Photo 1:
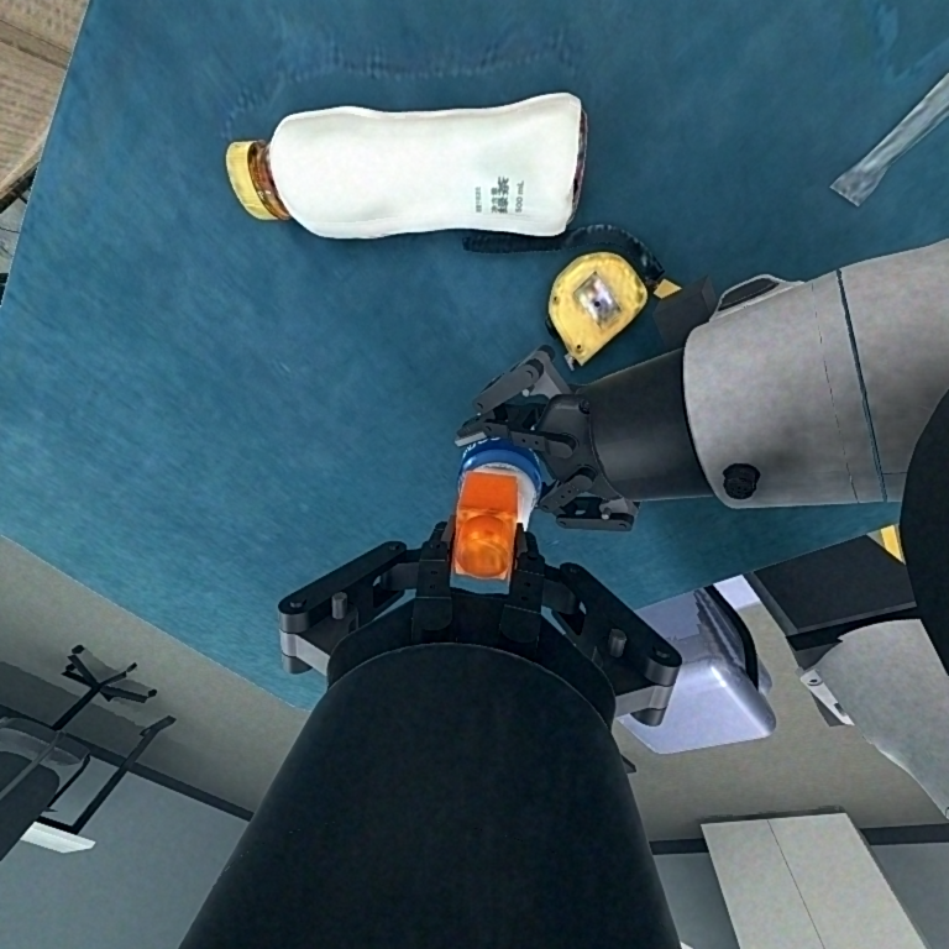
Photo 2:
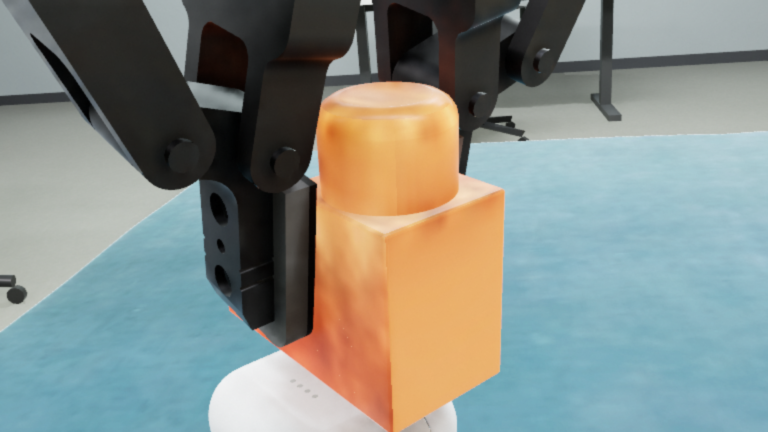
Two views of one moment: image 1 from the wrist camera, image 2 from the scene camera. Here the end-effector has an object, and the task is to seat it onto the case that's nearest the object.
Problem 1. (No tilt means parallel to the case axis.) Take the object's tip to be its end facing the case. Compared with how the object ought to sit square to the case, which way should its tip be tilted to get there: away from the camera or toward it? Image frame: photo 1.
Toward it

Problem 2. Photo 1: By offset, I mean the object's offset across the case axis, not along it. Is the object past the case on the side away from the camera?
No

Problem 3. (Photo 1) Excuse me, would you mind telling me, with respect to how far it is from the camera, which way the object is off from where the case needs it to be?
Too near the camera

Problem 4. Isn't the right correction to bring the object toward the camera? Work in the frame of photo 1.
No

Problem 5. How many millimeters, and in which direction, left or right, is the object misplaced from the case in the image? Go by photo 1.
5.6 mm, left

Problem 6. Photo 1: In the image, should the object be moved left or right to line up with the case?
Right
